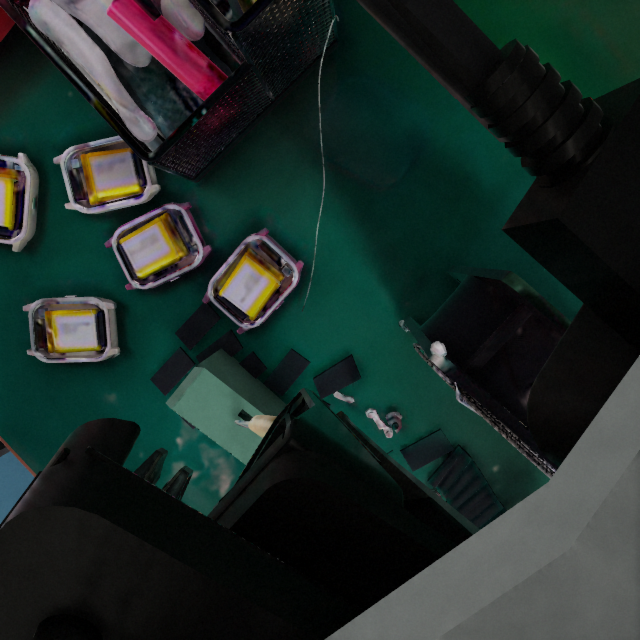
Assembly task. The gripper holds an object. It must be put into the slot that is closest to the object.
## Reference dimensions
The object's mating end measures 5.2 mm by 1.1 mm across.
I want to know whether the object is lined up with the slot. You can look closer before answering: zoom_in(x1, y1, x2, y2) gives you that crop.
zoom_in(210, 360, 310, 460)
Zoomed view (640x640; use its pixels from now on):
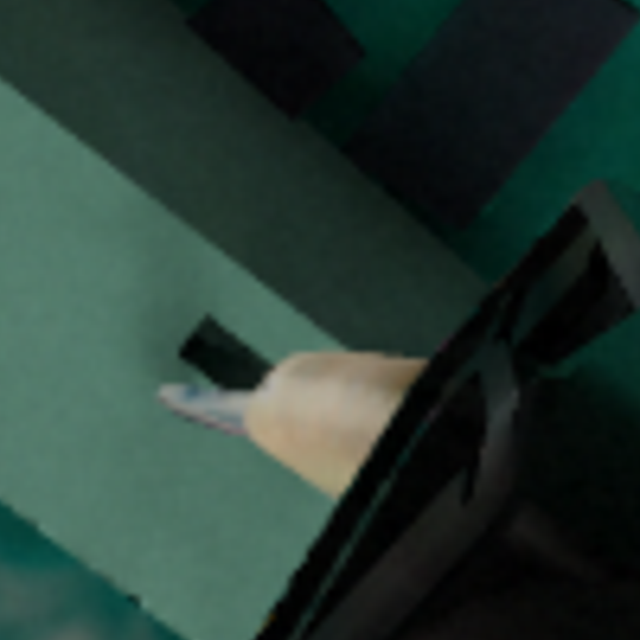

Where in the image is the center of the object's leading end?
(176, 403)

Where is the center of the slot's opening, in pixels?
(234, 367)

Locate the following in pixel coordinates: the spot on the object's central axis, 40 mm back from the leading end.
(344, 435)

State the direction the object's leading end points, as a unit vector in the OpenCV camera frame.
[-0.36, 0.13, 0.92]

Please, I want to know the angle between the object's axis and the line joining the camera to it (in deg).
13°

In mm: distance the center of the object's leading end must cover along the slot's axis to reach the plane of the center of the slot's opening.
Can't tell exactly from nearly end-on: probably 0 to 9 mm. A look from the side would help.

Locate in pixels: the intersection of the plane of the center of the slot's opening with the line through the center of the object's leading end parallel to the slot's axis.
(171, 401)

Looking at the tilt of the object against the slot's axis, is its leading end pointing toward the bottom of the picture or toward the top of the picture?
Down

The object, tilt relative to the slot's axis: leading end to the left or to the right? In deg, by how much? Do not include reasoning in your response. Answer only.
Left, 2°

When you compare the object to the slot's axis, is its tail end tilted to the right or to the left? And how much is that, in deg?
Right, 2°

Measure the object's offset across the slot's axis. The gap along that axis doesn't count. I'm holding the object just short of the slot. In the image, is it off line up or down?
down
